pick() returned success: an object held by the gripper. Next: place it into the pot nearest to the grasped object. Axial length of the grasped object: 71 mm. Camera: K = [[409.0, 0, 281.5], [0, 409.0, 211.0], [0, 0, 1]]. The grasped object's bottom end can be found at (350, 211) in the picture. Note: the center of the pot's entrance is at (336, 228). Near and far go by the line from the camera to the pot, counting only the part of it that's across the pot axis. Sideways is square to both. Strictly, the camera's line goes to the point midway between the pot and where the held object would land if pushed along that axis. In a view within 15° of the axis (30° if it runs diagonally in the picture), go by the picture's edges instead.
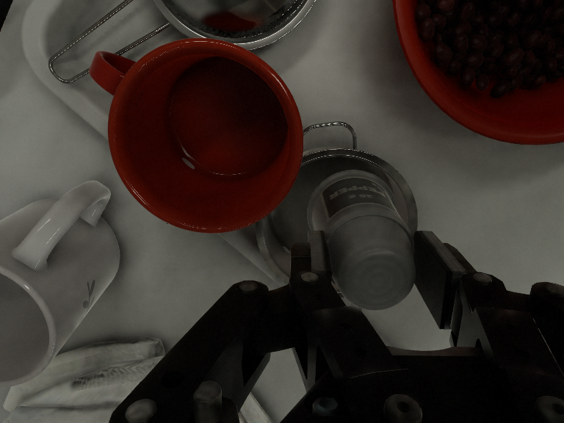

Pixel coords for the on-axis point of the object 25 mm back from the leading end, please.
(358, 230)

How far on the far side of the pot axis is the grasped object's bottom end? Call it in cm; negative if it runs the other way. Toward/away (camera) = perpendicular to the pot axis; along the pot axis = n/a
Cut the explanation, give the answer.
-1.87

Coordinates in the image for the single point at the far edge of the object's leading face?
(363, 249)

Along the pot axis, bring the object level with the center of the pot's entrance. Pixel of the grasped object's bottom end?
(343, 195)

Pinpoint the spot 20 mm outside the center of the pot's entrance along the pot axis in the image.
(340, 242)

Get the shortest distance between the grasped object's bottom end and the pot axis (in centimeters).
2.16
